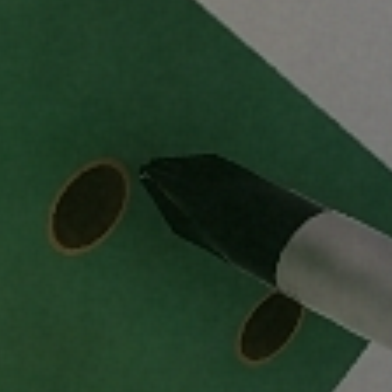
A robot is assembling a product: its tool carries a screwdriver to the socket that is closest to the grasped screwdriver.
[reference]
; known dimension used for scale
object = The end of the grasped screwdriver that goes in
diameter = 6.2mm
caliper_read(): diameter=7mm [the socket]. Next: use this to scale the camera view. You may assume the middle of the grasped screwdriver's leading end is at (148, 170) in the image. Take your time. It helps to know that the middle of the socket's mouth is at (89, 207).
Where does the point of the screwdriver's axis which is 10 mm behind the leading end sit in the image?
(257, 226)

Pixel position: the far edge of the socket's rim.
(115, 220)

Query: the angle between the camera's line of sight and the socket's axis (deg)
52

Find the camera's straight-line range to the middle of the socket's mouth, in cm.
12.2 cm

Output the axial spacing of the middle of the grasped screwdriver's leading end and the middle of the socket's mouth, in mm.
3

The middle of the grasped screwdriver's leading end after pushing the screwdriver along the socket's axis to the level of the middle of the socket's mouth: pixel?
(118, 156)

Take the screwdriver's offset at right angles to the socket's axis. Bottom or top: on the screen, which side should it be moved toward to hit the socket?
bottom
